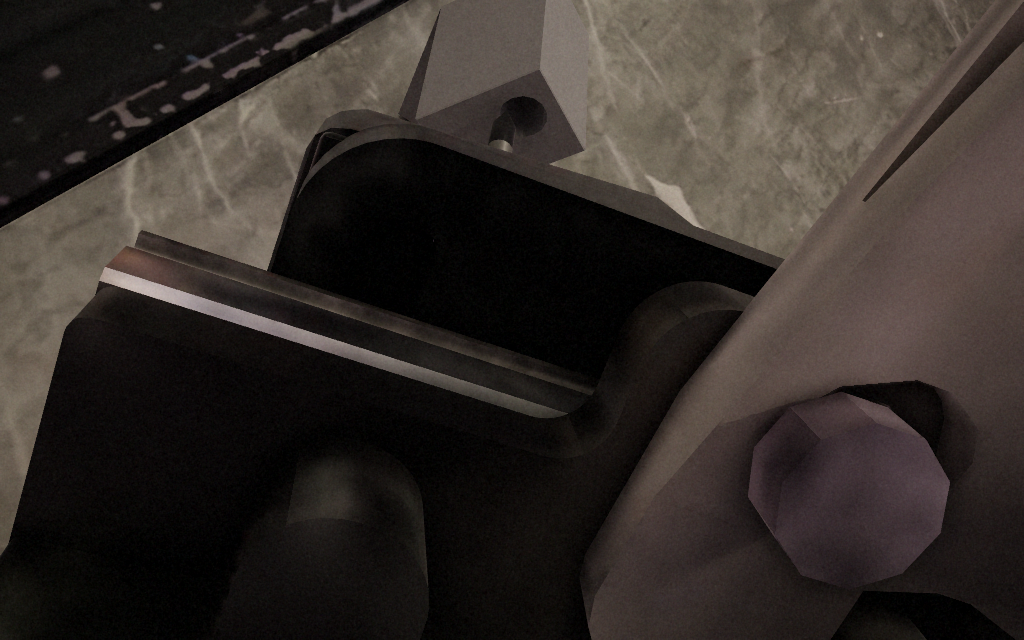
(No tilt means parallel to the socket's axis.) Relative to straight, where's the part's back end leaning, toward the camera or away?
It's leaning away from the camera.
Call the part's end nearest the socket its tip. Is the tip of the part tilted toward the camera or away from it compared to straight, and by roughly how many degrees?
Toward the camera, 4°
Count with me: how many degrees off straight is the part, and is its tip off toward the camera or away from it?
4 degrees, toward the camera.
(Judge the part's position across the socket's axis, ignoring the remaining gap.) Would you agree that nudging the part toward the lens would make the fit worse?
Yes
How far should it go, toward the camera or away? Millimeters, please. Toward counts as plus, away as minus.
-3 mm
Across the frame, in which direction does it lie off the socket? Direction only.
left
